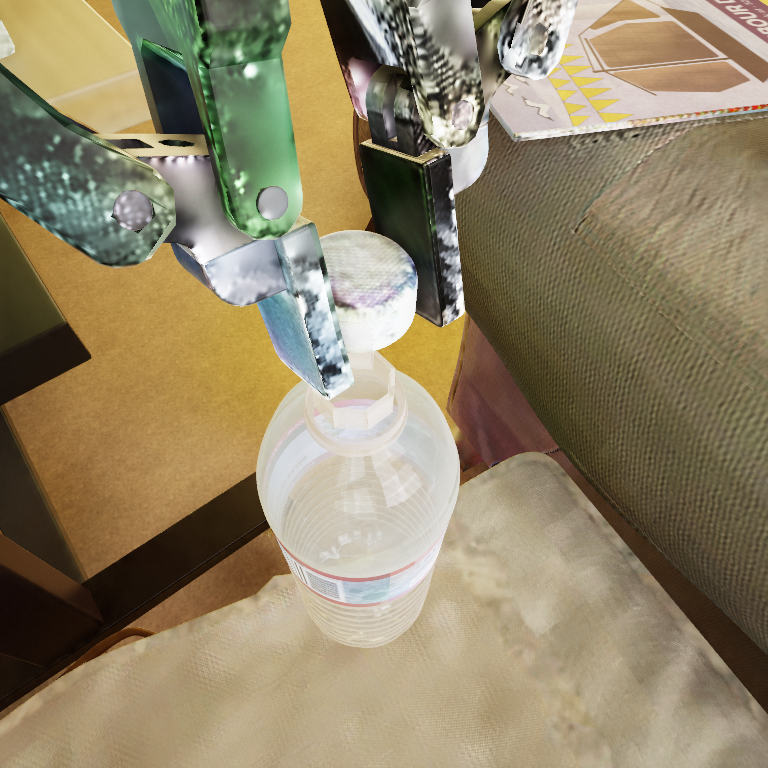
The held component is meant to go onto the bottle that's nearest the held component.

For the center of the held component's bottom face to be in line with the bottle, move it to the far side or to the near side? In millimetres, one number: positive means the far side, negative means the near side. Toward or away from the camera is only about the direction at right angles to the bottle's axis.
-4.2

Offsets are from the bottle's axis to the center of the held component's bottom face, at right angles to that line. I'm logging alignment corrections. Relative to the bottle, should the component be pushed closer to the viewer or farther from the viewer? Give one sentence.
It should be pushed closer to the viewer.

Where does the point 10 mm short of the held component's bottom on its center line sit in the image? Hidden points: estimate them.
(354, 272)

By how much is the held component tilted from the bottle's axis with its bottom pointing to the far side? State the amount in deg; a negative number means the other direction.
+1

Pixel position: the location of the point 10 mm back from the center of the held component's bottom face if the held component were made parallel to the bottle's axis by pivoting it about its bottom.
(353, 272)

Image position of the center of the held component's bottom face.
(354, 305)

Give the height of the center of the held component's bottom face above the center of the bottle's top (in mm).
22.8

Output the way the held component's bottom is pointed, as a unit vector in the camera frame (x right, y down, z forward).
[-0.04, 0.55, 0.83]

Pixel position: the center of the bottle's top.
(354, 379)

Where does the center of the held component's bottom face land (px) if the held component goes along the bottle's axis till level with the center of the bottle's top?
(357, 365)
